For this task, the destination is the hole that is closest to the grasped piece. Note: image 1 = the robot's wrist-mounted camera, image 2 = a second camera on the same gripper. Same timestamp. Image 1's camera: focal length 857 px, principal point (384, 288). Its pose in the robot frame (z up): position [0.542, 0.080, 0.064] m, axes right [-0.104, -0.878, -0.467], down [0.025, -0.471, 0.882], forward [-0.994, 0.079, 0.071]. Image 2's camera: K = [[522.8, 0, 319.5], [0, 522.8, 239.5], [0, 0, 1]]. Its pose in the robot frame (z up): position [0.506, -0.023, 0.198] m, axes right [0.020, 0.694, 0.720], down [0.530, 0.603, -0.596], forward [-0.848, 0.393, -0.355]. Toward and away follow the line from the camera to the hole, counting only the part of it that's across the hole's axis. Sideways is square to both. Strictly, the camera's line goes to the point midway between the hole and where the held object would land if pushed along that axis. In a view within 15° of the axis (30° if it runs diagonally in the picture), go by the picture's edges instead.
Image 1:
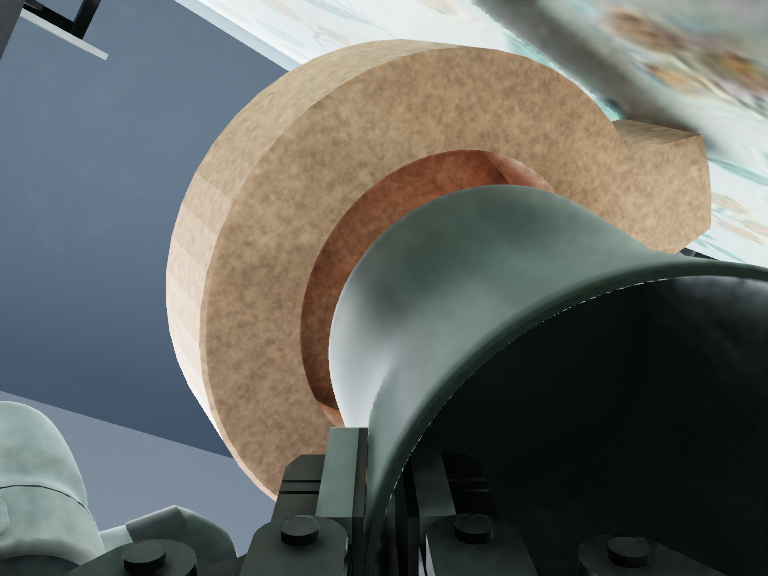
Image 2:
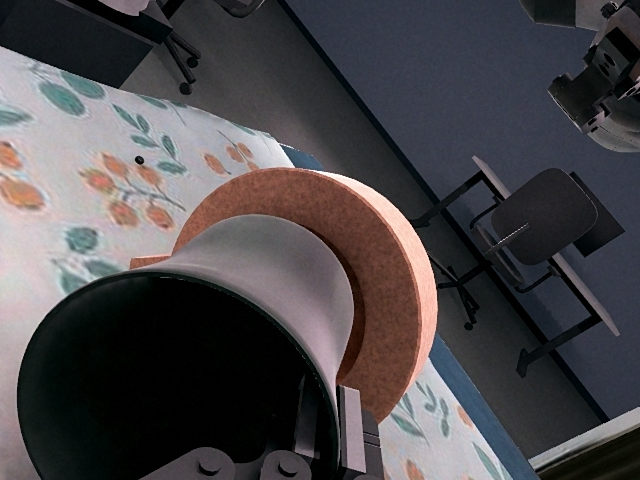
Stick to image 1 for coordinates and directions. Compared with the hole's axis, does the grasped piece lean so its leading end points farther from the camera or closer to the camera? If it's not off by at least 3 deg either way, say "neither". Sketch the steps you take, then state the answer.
Leading end at (490, 344)
50 mm back along its center line: (558, 428)
If it were straight, that would be at (624, 432)
The difference has a component of 47.9 px closer to the camera
At about 3.42 px/mm, that's 47.9 / 3.42 = 14.0 mm
Its rear end leans asin(14.0 / 50) = 16° that way, so its leading end points farther from the camera
Final answer: Farther
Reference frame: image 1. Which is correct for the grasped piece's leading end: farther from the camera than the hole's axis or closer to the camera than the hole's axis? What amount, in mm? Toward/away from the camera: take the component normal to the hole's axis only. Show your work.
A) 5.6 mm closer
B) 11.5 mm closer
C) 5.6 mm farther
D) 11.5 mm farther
Image 1: leading end at (490, 344), hole at (451, 311)
Image 2: leading end at (261, 304), hole at (279, 311)
Let g be the gap along the axis, d the offset away from image 1's camera, and s the offset downward in image 1
s ≈ 1.9 mm
In image 1 it looks 12.8 mm out along the axis: 0.6 g + 0.8 d - 0.01 s = 12.8
In image 2 it looks -5.8 mm across the axis (down is positive): -0.99 d - 0.15 s = -5.8
Solving: g = 13.9 mm, d = 5.6 mm
Final answer: C
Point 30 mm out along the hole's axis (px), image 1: (516, 352)
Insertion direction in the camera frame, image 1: [-0.44, -0.30, 0.84]
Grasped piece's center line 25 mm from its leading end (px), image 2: (245, 326)
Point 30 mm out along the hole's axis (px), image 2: (245, 325)
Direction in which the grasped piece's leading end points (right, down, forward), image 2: [0.14, -0.24, 0.96]
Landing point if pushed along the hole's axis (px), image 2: (276, 299)
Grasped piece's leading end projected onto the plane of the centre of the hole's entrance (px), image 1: (461, 326)
